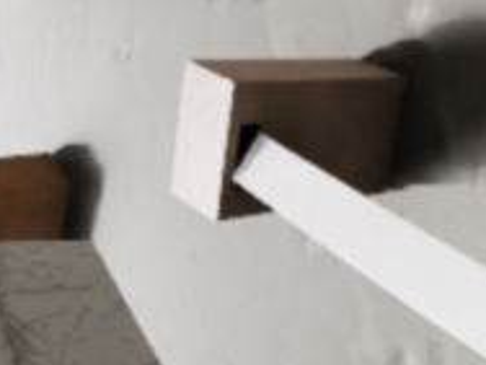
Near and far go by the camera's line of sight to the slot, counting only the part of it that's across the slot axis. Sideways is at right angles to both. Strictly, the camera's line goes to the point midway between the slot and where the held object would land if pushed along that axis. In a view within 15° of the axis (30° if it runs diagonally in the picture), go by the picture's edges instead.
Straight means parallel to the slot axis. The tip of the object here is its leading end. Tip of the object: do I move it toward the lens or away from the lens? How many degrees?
Toward the lens, 10°

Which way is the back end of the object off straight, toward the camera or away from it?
Toward the camera, by 10°.

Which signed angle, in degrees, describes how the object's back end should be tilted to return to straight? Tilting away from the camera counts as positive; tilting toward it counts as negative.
+10°

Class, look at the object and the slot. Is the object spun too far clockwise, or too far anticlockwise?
clockwise

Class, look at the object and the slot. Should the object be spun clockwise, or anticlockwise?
anticlockwise

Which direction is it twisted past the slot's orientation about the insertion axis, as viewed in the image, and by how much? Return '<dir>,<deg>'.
clockwise,28
